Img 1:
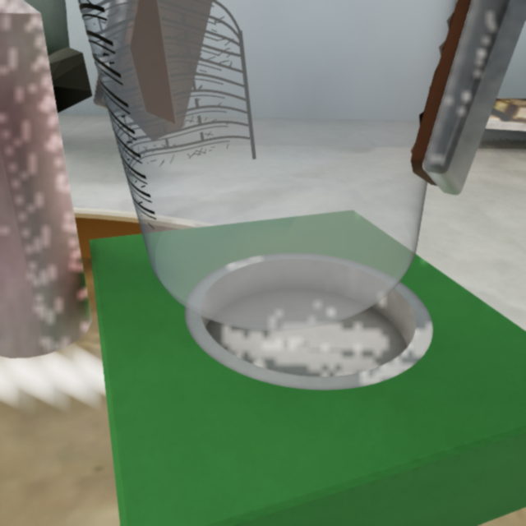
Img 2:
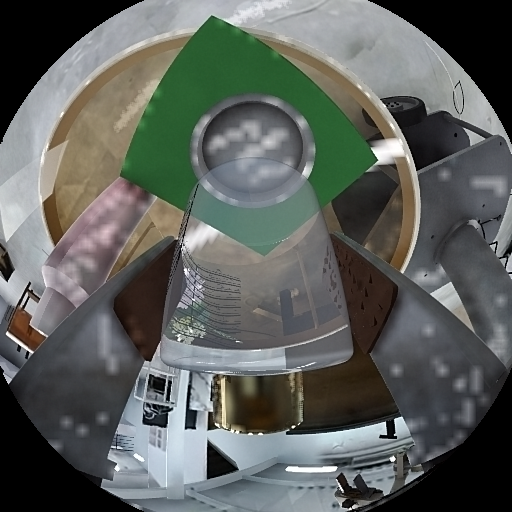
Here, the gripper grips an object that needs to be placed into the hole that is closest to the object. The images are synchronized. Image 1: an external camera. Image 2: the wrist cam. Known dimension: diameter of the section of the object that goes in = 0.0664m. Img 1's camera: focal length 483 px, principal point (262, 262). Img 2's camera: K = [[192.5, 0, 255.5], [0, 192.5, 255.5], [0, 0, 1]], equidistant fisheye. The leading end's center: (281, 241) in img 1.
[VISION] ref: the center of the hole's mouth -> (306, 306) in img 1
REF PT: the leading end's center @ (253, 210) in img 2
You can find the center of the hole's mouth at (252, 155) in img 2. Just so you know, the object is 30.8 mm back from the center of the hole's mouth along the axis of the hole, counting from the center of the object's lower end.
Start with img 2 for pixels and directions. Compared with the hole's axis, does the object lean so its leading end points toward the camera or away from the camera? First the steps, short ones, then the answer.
Leading end at (253, 210)
50 mm back along its center line: (255, 305)
If it were straight, that would be at (252, 292)
The difference has a component of 15.2 px away from the camera
At about 1.41 px/mm, that's 15.2 / 1.41 = 10.8 mm
Its rear end leans asin(10.8 / 50) = 12° that way, so its leading end points toward the camera
Answer: toward
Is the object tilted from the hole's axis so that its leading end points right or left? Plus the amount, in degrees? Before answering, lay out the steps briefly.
Leading end at (253, 210)
50 mm back along its center line: (255, 305)
If it were straight, that would be at (252, 292)
The difference has a component of 3.3 px right
At about 2.78 px/mm, that's 3.3 / 2.78 = 1.2 mm
Its rear end leans asin(1.2 / 50) = 1° that way, so its leading end points left
Answer: left, 1°
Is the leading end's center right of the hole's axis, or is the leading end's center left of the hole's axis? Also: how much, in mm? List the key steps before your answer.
Leading end at (253, 210), hole at (252, 155)
Gap along the axis ≈ 30.8 mm
Pushed straight in, it lands at (253, 185)
Its miss has a component of 1.7 px right
Scale that way ≈ 1.6 px/mm
Offset = 1.7 / 1.6 = 1.1 mm
Answer: right, 1.1 mm
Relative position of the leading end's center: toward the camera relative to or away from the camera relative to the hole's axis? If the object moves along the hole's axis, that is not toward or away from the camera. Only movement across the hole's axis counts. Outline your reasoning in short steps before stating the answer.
Img 2: leading end at (253, 210), hole at (252, 155)
Img 1: leading end at (281, 241), hole at (306, 306)
Let g be the gap along the axis, d the offset away from img 2's camera, and s the offset to the right in img 2
s ≈ 1.1 mm
In img 2 it looks 28.4 mm out along the axis: 0.28 g + 0.96 d - 0.02 s = 28.4
In img 1 it looks 15.9 mm out along the axis: 0.85 g - 0.48 d - 0.23 s = 15.9
Solving: g = 30.7 mm, d = 20.7 mm
Answer: away
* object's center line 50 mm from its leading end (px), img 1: (269, 32)
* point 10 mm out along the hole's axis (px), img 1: (309, 278)
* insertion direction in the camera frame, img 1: [-0.03, 0.89, 0.46]
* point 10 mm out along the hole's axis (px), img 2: (252, 160)
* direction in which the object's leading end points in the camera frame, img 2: [-0.03, -0.86, 0.52]
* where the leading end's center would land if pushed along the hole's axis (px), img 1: (276, 338)
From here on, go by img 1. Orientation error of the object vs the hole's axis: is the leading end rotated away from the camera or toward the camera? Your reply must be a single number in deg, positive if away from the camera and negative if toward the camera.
12
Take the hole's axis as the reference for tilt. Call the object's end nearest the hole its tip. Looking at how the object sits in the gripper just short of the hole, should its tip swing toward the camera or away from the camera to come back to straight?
Its tip should swing 12° toward the camera.
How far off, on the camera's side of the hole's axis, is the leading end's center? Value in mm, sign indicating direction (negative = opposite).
18.8
